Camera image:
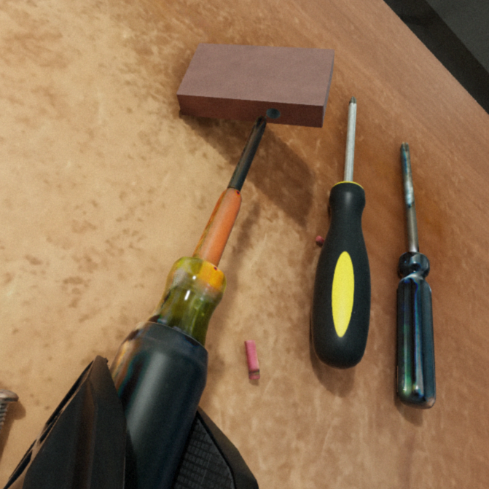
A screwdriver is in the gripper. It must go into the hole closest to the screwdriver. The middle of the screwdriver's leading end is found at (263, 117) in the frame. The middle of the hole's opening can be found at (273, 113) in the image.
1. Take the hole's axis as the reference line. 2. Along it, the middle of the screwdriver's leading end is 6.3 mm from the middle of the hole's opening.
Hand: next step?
Tilt the screwdriver's rear end 5 degrees right, pivoting on its leading end. Move the screwdriver 3.3 mm right and 3.0 mm farther from the camera. Then slide it straight in.

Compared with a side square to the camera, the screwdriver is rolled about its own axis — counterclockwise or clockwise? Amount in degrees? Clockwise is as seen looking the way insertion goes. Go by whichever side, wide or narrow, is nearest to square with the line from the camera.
Counterclockwise, 19 degrees
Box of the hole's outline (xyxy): [266, 108, 280, 118]
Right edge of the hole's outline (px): (279, 115)
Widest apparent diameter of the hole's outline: 14 px
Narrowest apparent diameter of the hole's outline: 10 px
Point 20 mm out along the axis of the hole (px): (262, 151)
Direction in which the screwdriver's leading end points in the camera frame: [0.35, -0.77, 0.53]
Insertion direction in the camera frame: [0.27, -0.79, 0.54]
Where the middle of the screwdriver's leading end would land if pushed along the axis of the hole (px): (266, 106)
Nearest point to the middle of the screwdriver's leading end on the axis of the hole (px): (270, 125)
